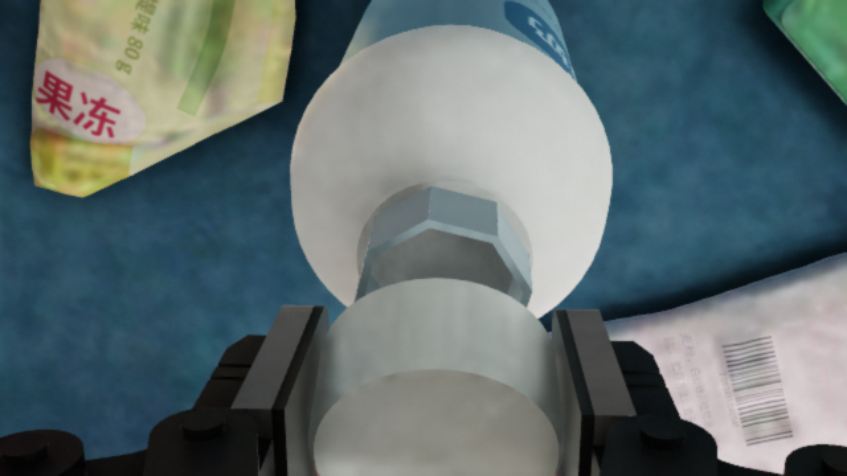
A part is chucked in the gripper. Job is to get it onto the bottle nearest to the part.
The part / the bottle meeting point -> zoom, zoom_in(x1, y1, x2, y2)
zoom_in(220, 26, 670, 476)
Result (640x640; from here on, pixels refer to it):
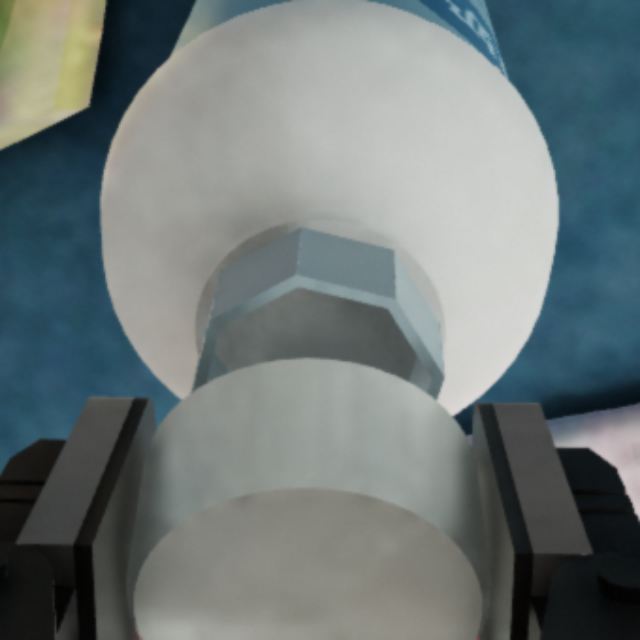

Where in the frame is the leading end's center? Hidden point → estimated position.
(309, 487)

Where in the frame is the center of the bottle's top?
(315, 391)

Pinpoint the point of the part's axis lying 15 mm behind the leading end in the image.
(308, 594)

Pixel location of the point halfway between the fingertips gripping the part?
(312, 503)

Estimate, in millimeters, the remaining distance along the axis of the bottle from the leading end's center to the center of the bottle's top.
18 mm

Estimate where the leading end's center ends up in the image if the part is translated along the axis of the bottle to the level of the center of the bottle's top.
(315, 403)

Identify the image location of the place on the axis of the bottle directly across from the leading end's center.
(310, 473)

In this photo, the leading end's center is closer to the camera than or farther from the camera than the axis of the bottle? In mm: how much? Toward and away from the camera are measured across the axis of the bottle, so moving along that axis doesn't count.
Farther, 2 mm

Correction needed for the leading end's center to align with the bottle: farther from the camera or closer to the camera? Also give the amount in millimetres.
Closer, 2 mm

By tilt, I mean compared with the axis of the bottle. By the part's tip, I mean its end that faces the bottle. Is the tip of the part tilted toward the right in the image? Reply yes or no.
no

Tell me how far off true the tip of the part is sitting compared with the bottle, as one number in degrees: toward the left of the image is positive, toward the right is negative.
2°

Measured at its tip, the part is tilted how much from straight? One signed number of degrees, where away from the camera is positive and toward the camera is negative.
-11°

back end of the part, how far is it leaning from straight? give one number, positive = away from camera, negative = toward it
+11°
